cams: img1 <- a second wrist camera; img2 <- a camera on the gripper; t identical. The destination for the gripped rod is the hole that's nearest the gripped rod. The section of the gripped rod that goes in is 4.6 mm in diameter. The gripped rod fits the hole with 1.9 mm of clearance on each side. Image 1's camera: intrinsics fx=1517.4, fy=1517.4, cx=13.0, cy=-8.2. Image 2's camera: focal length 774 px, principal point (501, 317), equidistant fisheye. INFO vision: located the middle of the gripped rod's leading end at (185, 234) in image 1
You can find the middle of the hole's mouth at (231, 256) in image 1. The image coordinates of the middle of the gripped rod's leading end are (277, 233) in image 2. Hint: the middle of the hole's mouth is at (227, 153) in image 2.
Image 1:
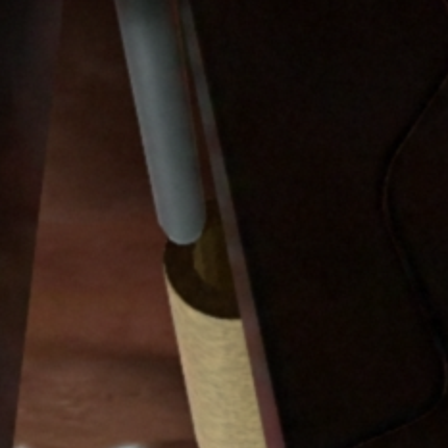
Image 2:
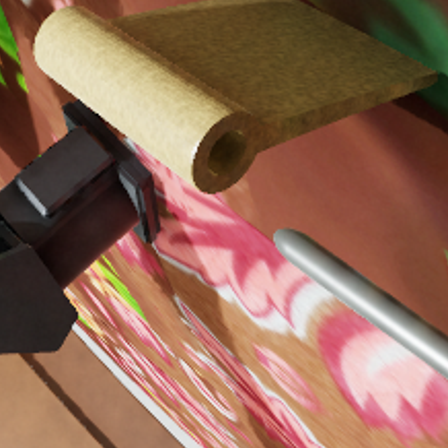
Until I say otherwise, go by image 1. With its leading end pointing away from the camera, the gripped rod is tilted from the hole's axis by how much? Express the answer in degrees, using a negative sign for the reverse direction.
0
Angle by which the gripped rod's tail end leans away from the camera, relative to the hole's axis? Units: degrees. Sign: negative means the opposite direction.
0
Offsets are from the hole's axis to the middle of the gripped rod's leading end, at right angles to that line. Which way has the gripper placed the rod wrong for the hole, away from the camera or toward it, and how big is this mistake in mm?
Toward the camera, 7 mm.
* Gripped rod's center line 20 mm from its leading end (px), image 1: (167, 130)
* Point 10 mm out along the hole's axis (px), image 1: (226, 214)
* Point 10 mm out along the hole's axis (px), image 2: (267, 181)
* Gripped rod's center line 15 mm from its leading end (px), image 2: (353, 289)
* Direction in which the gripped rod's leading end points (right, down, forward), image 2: [-0.80, -0.54, 0.26]
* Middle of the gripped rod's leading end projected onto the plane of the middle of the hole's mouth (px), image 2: (186, 166)
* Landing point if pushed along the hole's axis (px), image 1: (199, 323)
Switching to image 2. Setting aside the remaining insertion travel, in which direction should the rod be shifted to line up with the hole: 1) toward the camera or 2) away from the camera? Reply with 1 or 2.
2
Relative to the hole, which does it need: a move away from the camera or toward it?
away
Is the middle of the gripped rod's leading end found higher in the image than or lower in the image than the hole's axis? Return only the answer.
Lower
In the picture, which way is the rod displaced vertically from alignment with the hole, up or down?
Down
